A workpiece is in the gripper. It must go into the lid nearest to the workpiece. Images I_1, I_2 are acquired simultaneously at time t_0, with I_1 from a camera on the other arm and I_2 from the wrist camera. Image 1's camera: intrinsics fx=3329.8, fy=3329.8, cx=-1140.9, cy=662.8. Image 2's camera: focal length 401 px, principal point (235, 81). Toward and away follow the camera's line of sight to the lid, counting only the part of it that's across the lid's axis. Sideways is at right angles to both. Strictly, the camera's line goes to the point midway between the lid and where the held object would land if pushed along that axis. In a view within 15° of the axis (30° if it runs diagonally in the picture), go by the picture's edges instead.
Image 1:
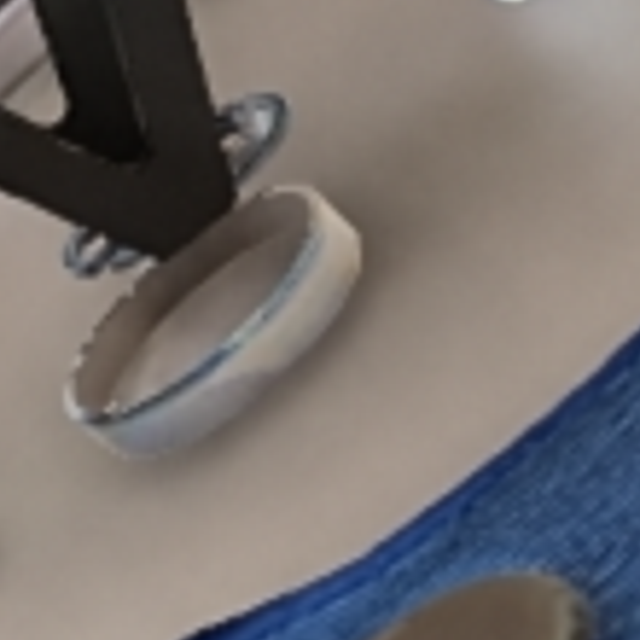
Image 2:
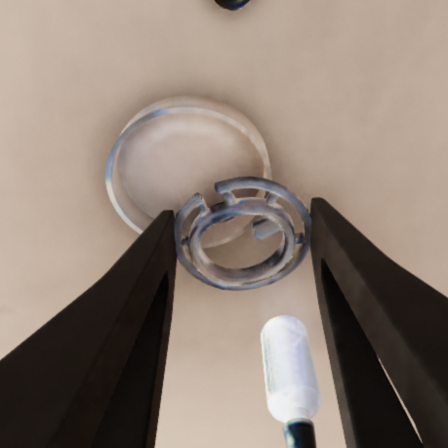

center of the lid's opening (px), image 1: (188, 303)
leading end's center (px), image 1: (180, 194)
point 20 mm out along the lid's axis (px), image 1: (96, 216)
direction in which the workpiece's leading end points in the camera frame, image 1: [0.71, 0.69, 0.16]
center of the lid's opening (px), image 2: (188, 183)
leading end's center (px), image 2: (239, 233)
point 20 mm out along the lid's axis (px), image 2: (180, 231)
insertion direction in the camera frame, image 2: [0.00, -0.34, 0.94]
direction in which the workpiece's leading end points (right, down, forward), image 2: [-0.01, -0.41, 0.91]
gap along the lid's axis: 8.6 mm
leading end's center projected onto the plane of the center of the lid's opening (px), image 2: (239, 213)
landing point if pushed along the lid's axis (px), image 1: (219, 230)
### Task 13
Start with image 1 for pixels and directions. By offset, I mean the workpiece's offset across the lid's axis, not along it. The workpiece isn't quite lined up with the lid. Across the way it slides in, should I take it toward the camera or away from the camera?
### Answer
toward
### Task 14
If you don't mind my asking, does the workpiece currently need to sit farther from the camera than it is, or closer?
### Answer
closer
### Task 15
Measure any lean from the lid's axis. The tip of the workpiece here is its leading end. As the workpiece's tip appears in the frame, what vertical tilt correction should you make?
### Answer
Tip tilted up
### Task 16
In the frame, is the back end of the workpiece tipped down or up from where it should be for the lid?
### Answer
up
